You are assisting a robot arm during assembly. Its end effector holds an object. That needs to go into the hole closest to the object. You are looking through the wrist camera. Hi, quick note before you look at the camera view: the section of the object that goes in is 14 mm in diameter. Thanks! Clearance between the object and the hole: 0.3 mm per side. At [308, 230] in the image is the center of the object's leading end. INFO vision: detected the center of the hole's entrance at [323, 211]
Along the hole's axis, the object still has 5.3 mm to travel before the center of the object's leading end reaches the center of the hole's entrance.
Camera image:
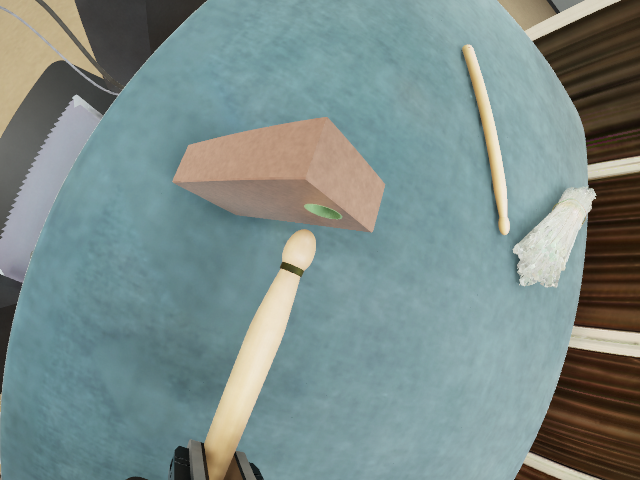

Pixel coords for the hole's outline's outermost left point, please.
[305, 206]

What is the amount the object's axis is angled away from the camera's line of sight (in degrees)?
77°

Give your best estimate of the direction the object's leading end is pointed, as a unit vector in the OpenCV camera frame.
[0.37, -0.90, 0.21]

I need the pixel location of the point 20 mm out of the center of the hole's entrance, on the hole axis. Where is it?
[308, 259]

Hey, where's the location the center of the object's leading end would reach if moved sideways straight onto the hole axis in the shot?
[319, 224]

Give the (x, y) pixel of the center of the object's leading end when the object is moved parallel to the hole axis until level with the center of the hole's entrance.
[311, 219]

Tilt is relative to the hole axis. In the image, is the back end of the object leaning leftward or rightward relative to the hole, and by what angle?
Leftward, 5°

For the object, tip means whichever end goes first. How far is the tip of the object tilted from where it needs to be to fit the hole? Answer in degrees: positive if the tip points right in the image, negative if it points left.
+5°

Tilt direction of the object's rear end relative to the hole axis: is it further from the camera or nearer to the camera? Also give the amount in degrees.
Nearer, 2°

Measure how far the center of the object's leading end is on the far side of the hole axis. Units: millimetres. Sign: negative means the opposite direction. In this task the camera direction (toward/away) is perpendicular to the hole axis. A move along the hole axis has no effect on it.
19.2

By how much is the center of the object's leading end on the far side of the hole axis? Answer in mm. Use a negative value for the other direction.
19.2
